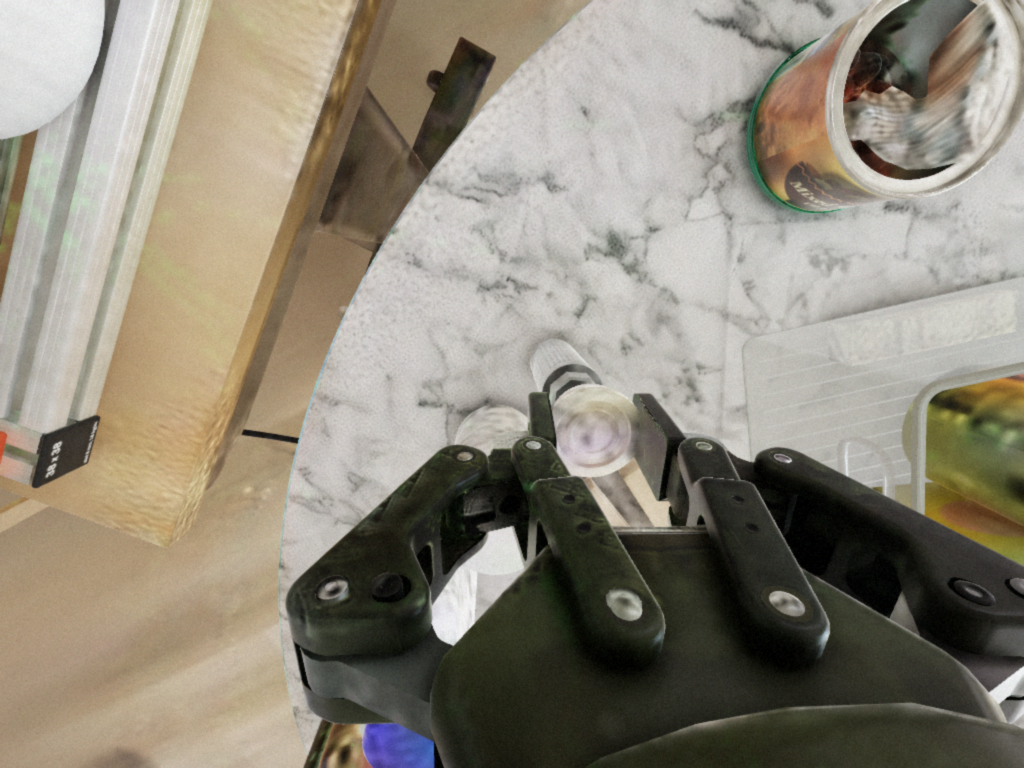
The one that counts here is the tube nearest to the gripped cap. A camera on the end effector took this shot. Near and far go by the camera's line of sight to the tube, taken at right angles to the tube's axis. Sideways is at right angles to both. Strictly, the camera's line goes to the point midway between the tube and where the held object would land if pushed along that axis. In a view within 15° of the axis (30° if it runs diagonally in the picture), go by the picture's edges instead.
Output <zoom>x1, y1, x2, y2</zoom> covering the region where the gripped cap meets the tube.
<zoom>510, 330, 640, 460</zoom>
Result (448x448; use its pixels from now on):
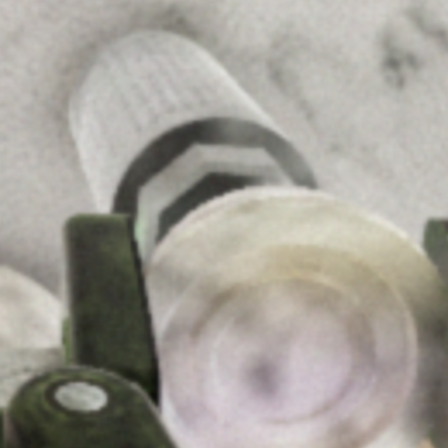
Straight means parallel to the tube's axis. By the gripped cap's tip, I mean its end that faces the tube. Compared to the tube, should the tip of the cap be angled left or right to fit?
Left.
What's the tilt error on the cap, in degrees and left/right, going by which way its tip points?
7.1° right
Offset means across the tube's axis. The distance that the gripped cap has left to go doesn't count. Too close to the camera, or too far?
Too close.
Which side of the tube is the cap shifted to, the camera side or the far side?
The camera side, 1.7 mm.
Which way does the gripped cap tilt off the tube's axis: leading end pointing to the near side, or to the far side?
near side
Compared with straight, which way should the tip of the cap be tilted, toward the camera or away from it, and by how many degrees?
Away from the camera, 5.7°
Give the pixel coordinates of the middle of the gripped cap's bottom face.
(268, 304)
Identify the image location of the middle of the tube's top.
(232, 248)
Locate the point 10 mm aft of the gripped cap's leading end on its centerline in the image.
(281, 349)
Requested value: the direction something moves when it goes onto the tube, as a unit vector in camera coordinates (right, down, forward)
[-0.04, -0.25, 0.97]
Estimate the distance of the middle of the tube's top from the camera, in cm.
19.9 cm
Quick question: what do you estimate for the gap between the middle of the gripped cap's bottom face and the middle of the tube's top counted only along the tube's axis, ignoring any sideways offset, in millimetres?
26.1 mm
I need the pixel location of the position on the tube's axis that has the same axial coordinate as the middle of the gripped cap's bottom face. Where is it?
(273, 318)
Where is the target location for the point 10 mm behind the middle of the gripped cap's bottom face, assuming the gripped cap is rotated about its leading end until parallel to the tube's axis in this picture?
(287, 336)
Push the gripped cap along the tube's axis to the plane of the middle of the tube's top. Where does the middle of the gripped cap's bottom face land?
(227, 236)
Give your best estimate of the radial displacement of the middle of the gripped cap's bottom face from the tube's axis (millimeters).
1.7 mm
